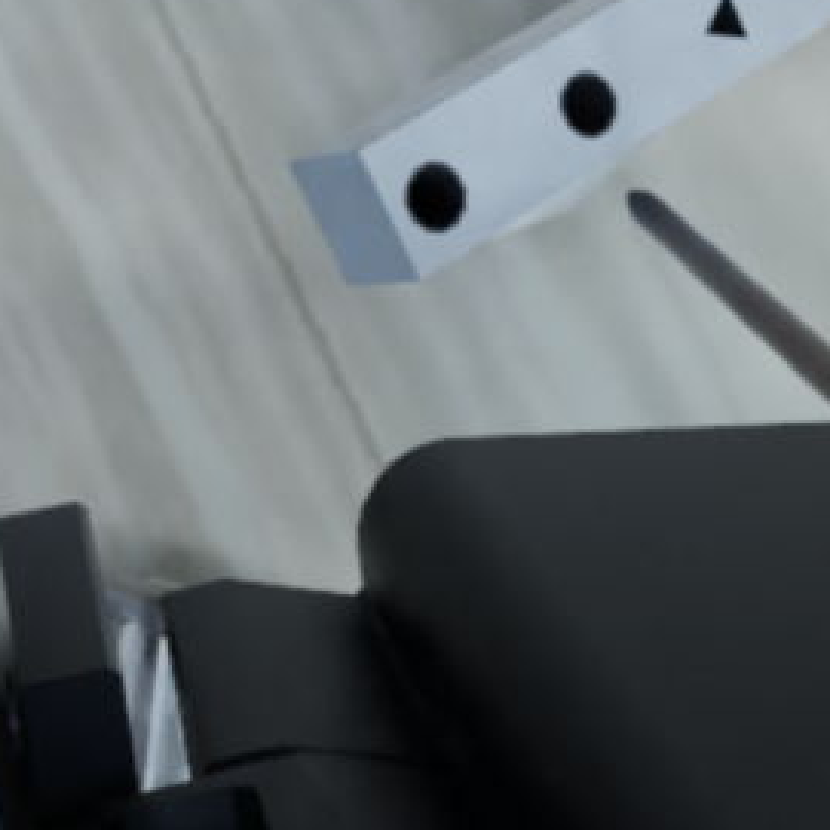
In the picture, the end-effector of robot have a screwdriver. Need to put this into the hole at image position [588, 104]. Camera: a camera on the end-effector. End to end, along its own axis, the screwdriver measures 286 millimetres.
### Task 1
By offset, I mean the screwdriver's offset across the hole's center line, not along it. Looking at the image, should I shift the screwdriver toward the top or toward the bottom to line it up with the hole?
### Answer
Shift it toward the top of the image.
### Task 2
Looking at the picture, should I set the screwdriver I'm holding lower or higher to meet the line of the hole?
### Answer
higher
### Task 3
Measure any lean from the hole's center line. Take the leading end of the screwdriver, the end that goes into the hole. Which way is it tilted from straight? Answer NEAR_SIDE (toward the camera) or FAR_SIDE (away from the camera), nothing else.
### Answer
FAR_SIDE
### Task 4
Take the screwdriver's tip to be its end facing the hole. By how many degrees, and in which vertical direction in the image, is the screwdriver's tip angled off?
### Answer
12° up
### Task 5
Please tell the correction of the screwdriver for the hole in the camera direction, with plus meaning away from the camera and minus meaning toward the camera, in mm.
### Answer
-5 mm
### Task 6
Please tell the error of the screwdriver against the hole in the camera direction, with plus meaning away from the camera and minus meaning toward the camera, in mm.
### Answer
+5 mm
